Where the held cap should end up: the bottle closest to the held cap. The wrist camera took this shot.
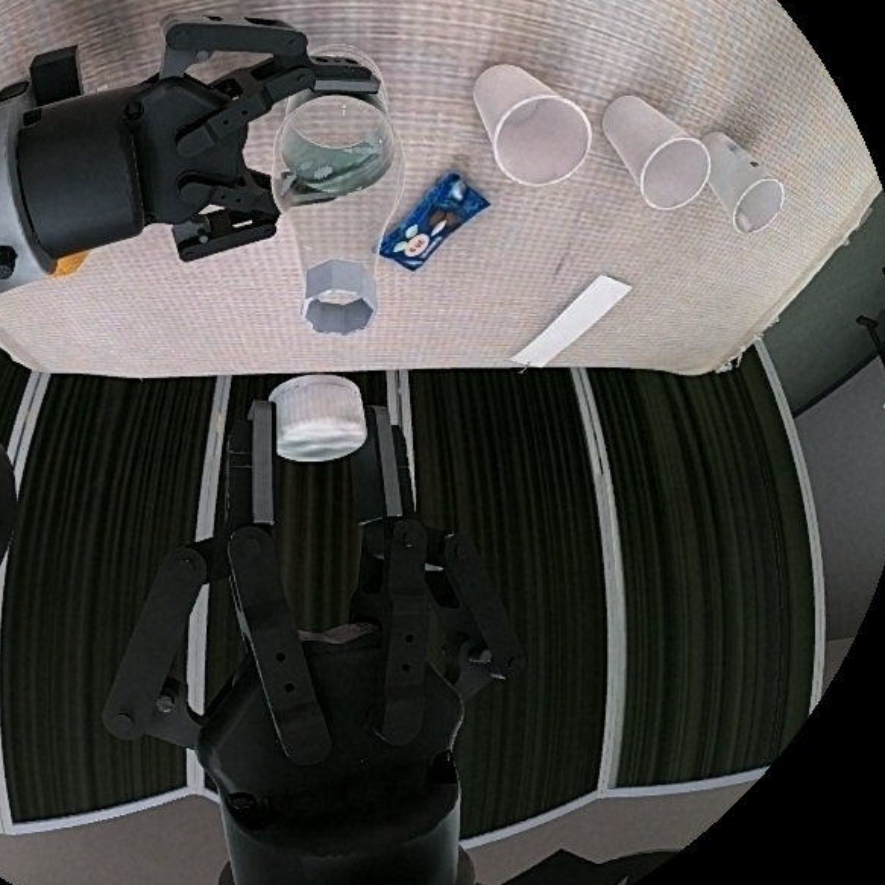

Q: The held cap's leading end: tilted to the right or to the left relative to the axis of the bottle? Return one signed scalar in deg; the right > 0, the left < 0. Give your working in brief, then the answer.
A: Leading end at [314, 399]
10 mm back along its center line: [317, 425]
If it were straight, that would be at [313, 426]
The difference has a component of 3.6 px to the right
At about 3.03 px/mm, that's 3.6 / 3.03 = 1.2 mm
Its rear end leans asin(1.2 / 10) = 7° that way, so its leading end points to the left
Answer: -7
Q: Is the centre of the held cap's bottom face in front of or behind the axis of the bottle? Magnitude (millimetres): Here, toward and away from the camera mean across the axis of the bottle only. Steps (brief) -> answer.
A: Leading end at [314, 399], bottle at [338, 314]
Gap along the axis ≈ 23.6 mm
Pushed straight on, it lands at [316, 342]
Its miss has a component of 28.5 px away from the viewer
Scale that way ≈ 1.65 px/mm
Offset = 28.5 / 1.65 = 17.3 mm
Answer: Behind, 17.3 mm
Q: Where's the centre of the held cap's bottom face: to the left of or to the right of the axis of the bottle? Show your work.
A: Leading end at [314, 399], bottle at [338, 314]
Gap along the axis ≈ 23.6 mm
Pushed straight on, it lands at [316, 342]
Its miss has a component of 21.9 px to the left
Scale that way ≈ 2.84 px/mm
Offset = 21.9 / 2.84 = 7.7 mm
Answer: Left
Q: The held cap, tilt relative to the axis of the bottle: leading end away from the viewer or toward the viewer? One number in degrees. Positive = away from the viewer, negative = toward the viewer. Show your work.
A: Leading end at [314, 399]
10 mm back along its center line: [317, 425]
If it were straight, that would be at [313, 426]
The difference has a component of 0.9 px toward the viewer
At about 1.13 px/mm, that's 0.9 / 1.13 = 0.8 mm
Its rear end leans asin(0.8 / 10) = 5° that way, so its leading end points away from the viewer
Answer: 5
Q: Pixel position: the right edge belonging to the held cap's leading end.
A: [359, 395]
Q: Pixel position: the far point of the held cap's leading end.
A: [315, 420]
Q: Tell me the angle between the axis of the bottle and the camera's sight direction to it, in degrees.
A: 52°
